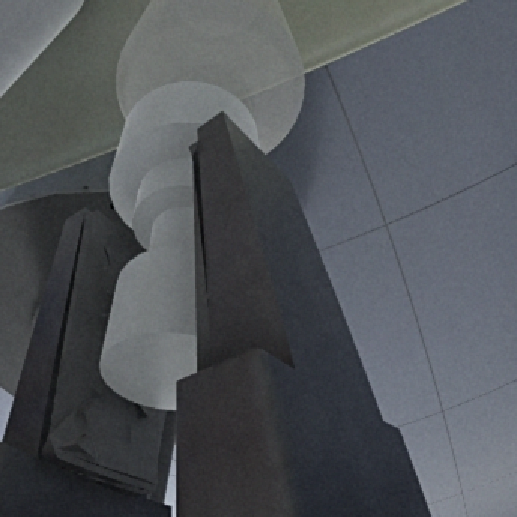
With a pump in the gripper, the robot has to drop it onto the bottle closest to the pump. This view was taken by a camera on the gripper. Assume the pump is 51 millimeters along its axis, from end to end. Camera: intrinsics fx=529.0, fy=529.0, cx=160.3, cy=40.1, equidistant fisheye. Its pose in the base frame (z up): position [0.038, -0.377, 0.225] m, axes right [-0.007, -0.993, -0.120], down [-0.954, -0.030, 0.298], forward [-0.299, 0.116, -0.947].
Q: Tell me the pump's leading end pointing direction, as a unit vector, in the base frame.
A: [0.07, 0.05, -1.00]
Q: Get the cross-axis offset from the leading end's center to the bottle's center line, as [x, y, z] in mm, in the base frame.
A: [-2.1, -2.6, 0.0]
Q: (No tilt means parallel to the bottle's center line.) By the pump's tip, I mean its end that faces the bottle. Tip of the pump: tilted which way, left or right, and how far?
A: 3° to the left
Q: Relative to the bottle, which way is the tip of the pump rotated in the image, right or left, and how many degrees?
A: Left, 3 degrees
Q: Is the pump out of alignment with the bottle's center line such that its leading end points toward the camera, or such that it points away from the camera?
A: Toward
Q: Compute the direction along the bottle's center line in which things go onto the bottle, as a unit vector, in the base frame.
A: [0.00, 0.00, -1.00]
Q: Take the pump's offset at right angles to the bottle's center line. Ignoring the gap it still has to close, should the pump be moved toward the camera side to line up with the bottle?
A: No
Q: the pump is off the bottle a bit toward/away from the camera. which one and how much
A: toward, 1.9 mm
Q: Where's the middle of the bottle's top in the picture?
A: (207, 110)
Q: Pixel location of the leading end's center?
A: (190, 141)
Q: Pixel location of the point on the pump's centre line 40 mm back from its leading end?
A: (182, 313)
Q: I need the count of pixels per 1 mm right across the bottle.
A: 4.6
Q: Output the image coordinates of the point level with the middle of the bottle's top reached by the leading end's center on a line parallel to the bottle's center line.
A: (196, 101)
